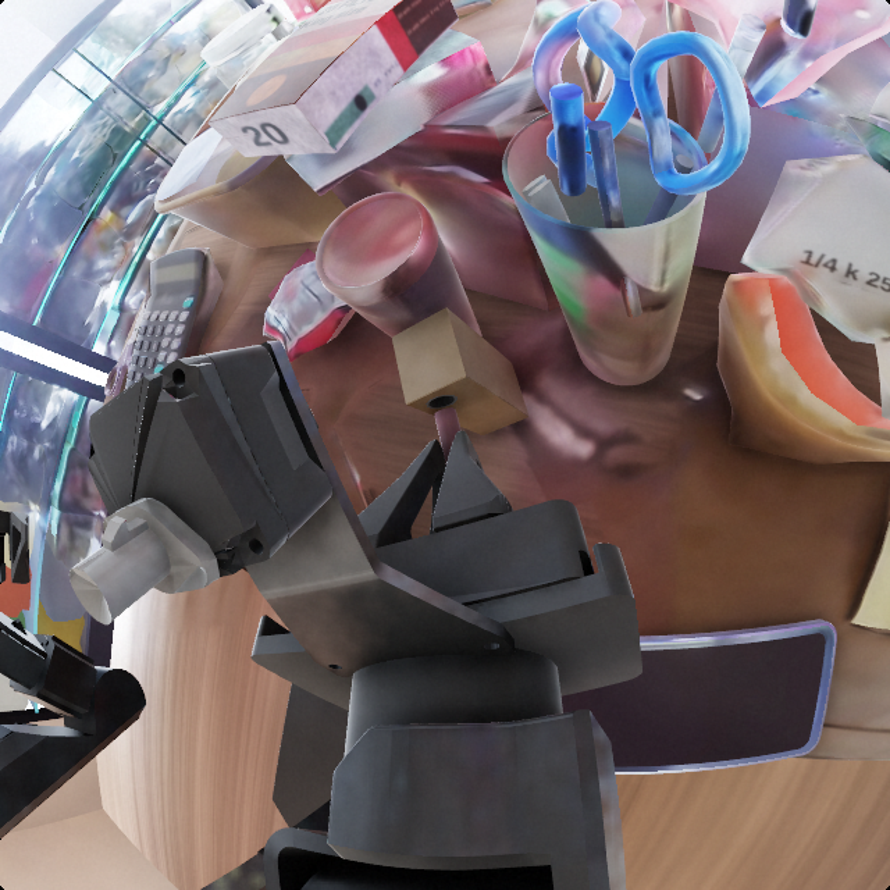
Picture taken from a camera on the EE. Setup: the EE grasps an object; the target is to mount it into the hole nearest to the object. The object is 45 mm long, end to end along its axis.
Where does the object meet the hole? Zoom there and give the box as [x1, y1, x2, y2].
[380, 320, 520, 460]
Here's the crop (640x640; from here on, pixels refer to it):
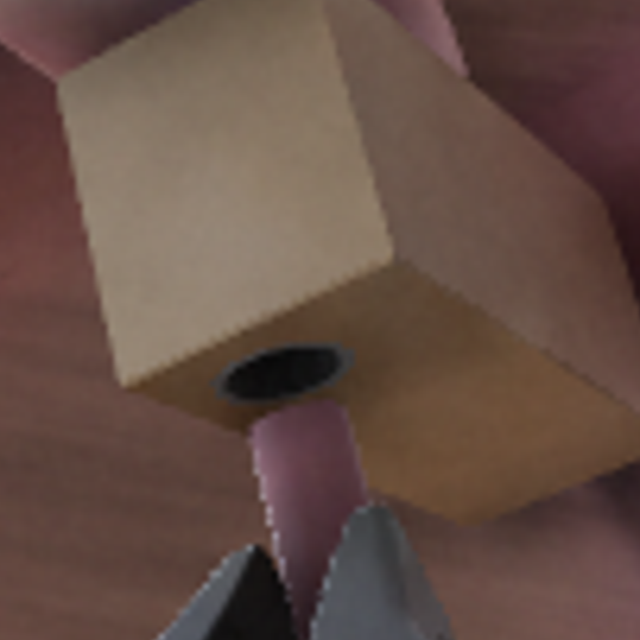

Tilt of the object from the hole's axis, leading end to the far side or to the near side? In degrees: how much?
0 deg

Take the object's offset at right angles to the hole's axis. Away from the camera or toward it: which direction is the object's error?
Away from the camera.

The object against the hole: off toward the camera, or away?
away

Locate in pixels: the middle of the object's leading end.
(298, 423)

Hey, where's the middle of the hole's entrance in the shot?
(282, 373)

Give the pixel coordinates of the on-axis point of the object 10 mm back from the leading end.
(321, 518)

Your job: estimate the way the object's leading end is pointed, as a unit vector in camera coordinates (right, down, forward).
[-0.23, -0.93, 0.30]

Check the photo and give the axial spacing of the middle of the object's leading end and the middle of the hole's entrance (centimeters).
0.35

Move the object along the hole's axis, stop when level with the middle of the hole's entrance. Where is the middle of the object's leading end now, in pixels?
(290, 391)

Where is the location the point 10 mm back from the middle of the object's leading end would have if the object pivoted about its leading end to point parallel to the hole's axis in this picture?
(321, 518)

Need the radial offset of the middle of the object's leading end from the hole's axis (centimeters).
0.47
